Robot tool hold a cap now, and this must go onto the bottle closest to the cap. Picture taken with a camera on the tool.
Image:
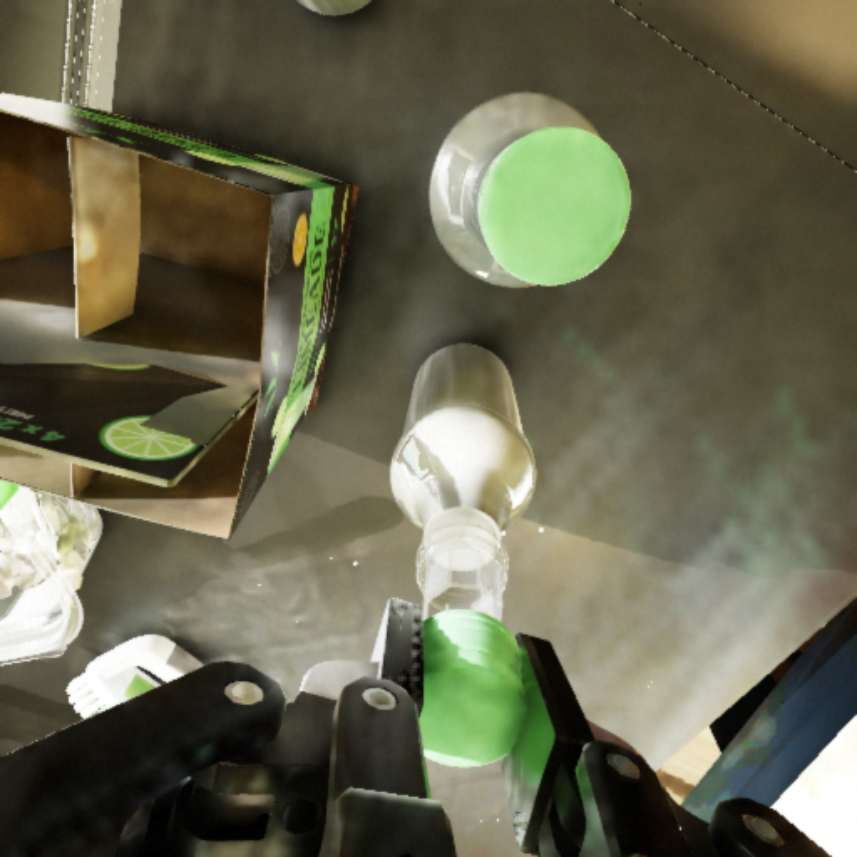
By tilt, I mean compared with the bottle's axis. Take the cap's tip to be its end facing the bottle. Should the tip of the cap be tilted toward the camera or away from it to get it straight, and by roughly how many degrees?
Toward the camera, 5°
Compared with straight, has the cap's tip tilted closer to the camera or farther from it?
Farther from the camera.
